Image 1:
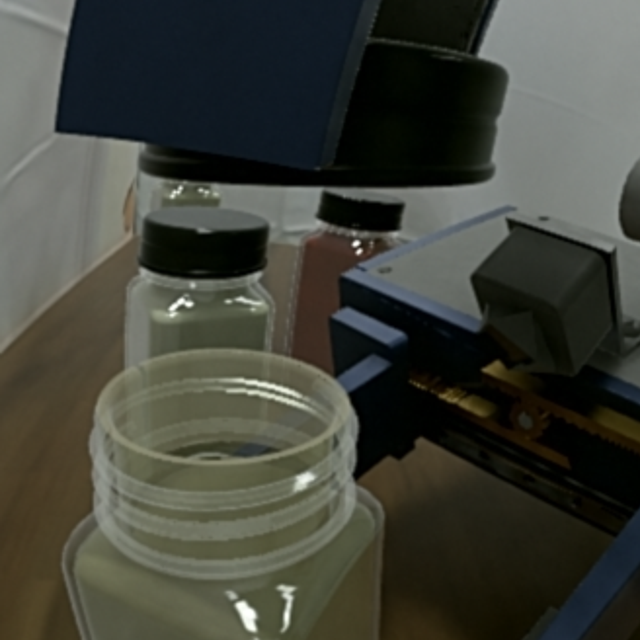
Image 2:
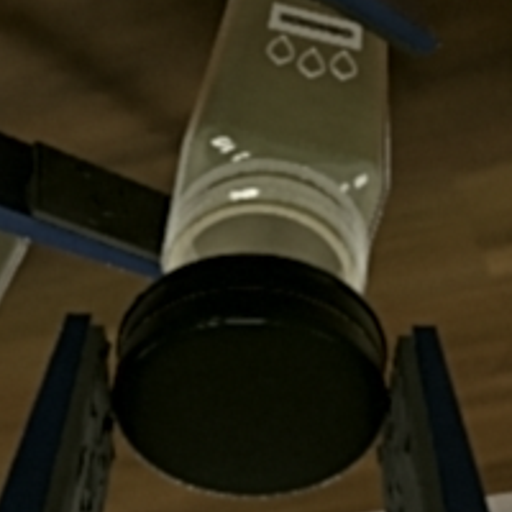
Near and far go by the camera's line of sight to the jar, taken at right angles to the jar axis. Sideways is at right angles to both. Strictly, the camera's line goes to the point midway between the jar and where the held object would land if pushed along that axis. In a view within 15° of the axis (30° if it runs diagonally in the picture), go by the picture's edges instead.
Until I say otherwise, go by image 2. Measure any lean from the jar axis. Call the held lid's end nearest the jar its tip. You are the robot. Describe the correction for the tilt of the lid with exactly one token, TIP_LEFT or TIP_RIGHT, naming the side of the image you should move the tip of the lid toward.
TIP_RIGHT

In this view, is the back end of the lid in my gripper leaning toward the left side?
No

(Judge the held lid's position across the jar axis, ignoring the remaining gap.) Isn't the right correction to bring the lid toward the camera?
No

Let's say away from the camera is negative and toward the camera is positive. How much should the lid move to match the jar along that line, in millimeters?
-9.1 mm

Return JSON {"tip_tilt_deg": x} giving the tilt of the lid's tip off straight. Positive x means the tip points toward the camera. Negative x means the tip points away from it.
{"tip_tilt_deg": 5}

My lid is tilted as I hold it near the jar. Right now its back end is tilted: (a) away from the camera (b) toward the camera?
a

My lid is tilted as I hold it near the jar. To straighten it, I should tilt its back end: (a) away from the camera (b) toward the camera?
b
